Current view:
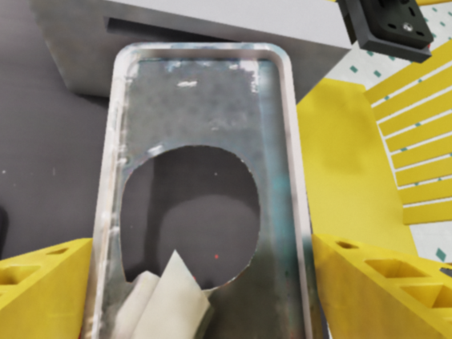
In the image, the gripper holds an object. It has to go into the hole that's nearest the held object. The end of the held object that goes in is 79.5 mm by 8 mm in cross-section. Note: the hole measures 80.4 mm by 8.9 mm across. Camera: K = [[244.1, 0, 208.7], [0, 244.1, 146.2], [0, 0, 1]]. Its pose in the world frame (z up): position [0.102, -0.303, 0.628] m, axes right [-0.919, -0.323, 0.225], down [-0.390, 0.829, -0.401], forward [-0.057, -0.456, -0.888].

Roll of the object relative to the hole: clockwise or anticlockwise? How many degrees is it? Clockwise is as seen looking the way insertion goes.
anticlockwise, 12°

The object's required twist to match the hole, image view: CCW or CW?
CW

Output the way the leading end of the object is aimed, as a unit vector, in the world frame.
[0.36, -0.92, 0.13]

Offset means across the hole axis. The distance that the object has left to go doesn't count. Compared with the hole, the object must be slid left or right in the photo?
Left

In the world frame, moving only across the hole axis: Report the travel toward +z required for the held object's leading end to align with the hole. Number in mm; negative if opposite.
-1

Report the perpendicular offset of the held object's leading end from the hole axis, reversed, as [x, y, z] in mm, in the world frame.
[5.0, 1.8, -1.1]

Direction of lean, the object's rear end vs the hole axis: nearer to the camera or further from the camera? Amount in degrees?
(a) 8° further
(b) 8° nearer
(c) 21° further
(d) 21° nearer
a

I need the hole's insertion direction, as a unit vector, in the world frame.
[0.33, -0.94, 0.00]

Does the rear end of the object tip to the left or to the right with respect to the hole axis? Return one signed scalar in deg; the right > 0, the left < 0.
1

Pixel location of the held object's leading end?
(203, 48)

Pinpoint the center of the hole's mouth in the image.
(192, 40)

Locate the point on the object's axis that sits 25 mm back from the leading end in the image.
(203, 95)

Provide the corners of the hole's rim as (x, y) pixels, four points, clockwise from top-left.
(102, 15), (272, 47), (264, 60), (106, 32)

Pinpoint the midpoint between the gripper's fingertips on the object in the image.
(202, 246)

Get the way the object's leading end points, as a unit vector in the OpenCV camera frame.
[0.00, -0.96, 0.29]

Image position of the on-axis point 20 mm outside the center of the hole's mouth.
(191, 72)

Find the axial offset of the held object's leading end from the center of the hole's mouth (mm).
5 mm

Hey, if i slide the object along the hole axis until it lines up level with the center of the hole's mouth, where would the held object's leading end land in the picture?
(203, 40)

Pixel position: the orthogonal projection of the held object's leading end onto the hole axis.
(191, 48)
